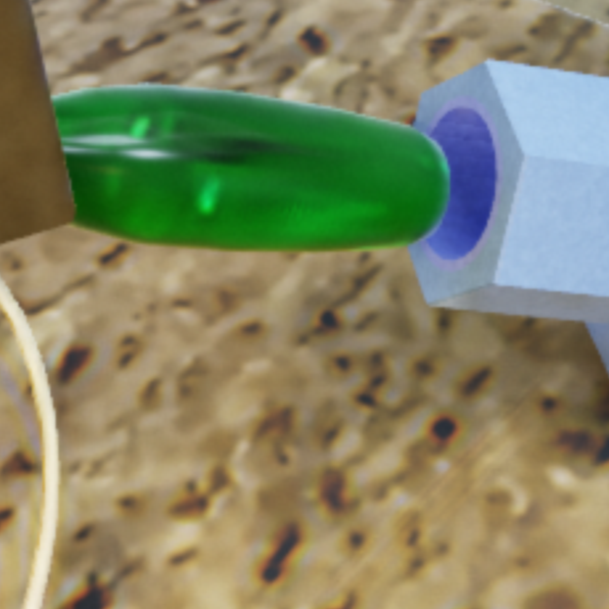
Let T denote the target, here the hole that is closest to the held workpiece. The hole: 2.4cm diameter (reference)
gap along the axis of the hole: 6.3 mm
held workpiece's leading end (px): (428, 189)
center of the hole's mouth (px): (455, 183)
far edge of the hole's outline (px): (418, 178)
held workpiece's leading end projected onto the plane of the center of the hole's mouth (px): (464, 193)

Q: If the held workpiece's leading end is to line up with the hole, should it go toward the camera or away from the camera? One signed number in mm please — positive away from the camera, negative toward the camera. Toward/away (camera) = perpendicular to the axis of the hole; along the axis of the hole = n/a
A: 3.0

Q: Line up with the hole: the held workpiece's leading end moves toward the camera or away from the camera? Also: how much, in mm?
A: away, 3.0 mm

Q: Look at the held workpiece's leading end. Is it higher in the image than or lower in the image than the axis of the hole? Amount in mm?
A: lower, 1.5 mm

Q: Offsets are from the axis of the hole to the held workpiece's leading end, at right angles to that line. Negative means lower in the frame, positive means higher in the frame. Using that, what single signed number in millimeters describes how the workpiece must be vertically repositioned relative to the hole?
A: +1.5 mm

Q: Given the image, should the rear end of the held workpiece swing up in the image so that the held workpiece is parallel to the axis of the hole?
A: yes

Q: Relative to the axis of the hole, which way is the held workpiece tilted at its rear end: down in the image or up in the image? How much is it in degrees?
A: down, 1.5°
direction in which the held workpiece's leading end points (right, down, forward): [0.88, 0.14, 0.46]

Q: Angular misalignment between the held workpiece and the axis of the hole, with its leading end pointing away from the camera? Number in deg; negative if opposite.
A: 5.3

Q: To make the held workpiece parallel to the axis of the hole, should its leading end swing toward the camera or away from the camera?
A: toward
